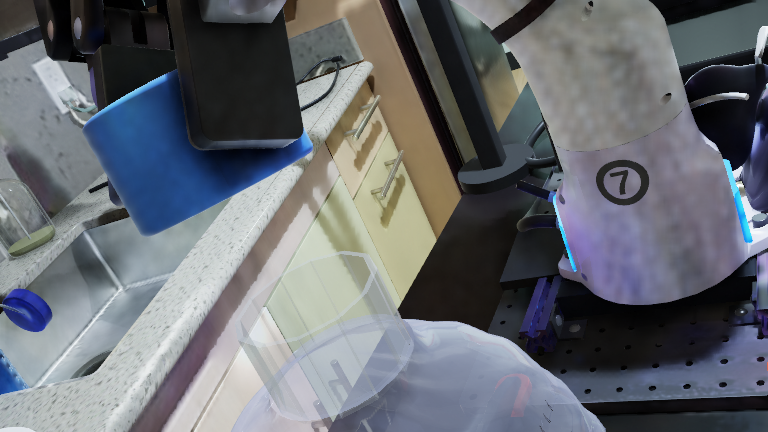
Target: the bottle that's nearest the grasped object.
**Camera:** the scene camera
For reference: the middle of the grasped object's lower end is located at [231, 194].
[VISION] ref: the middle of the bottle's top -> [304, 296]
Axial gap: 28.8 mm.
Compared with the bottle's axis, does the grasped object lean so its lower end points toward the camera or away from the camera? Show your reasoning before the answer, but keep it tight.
If it were straight, the grasped object would be seen about 73° from end-on
It's seen about 88° from end-on
Its top leans 88 - 73 = 15° away from the camera, so its lower end points toward the camera
Final answer: Toward
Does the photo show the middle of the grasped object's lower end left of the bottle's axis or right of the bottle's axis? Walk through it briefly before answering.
Lower end at [231, 194], bottle at [304, 296]
Gap along the axis ≈ 28.8 mm
Pushed straight on, it lands at [288, 298]
Its miss has a component of 15.3 px left
Scale that way ≈ 4.34 px/mm
Offset = 15.3 / 4.34 = 3.5 mm
Final answer: Left
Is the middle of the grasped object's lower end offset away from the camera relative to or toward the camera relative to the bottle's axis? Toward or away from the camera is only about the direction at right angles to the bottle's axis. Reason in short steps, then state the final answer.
Lower end at [231, 194], bottle at [304, 296]
Gap along the axis ≈ 28.8 mm
Pushed straight on, it lands at [288, 298]
Its miss has a component of 5.9 px away from the camera
Scale that way ≈ 1.85 px/mm
Offset = 5.9 / 1.85 = 3.2 mm
Final answer: Away
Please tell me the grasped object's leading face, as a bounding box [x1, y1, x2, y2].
[144, 150, 315, 240]
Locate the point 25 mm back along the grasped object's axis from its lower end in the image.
[175, 91]
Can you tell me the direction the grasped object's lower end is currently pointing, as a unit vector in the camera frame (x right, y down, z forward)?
[0.46, 0.88, 0.15]
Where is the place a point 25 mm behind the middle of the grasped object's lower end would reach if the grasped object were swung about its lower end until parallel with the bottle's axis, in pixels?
[175, 92]
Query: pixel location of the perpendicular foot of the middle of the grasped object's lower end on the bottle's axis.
[248, 190]
